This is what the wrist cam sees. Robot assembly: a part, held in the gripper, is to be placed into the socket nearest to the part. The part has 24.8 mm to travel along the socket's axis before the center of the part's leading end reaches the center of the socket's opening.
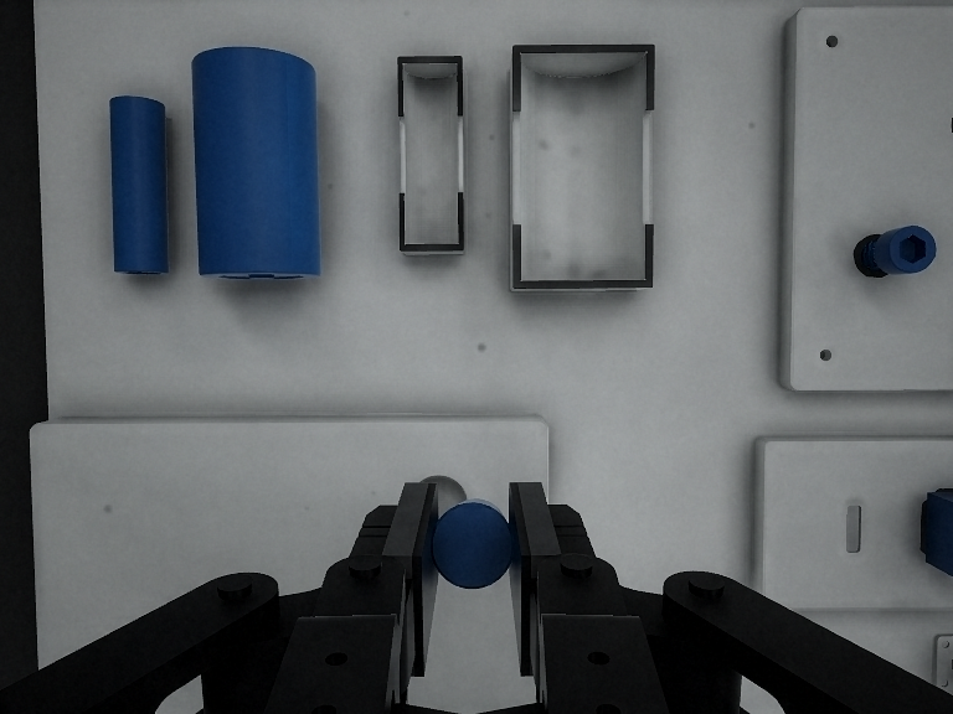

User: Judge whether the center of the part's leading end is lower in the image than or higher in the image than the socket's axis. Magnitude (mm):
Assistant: 0 mm
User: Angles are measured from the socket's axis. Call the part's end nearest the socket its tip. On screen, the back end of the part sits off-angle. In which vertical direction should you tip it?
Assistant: Down
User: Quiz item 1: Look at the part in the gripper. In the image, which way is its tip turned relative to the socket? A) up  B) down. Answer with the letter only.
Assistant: B
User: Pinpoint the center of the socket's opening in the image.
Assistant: [438, 504]
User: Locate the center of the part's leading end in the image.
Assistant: [476, 530]
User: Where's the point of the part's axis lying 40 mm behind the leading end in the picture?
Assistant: [473, 541]
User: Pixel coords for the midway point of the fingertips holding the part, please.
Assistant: [473, 539]
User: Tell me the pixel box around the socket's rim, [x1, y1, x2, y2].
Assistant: [409, 475, 467, 532]
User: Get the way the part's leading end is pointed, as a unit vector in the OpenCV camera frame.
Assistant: [0.01, 0.18, 0.98]
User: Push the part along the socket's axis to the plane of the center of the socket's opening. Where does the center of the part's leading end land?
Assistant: [476, 505]
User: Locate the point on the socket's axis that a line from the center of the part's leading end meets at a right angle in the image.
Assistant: [432, 529]
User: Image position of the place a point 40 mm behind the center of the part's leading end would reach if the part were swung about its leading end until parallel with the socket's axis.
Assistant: [474, 588]
